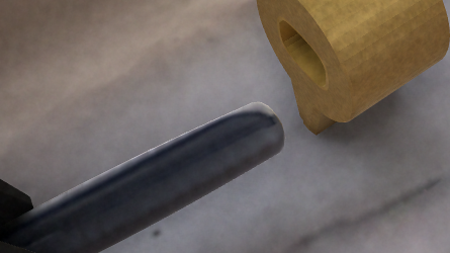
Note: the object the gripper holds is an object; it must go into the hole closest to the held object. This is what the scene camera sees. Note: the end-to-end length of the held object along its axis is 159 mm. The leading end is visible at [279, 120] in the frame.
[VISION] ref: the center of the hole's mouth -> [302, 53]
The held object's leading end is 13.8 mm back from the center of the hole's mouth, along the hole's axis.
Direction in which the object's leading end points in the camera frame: [0.86, -0.45, 0.23]
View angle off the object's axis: 82.4°
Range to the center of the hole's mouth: 16.6 cm
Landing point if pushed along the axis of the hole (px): [329, 88]

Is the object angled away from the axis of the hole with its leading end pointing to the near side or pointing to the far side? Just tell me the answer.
Near side

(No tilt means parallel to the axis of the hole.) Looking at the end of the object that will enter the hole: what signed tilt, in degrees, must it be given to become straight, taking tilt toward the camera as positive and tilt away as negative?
-6.9°

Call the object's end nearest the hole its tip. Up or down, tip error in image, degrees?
Down 5.0°

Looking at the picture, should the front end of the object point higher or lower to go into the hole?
higher

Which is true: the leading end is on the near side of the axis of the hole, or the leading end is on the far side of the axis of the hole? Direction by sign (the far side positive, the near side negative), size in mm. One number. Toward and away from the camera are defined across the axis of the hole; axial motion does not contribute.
-3.5

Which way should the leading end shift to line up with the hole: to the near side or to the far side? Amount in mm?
Far side, 3.5 mm
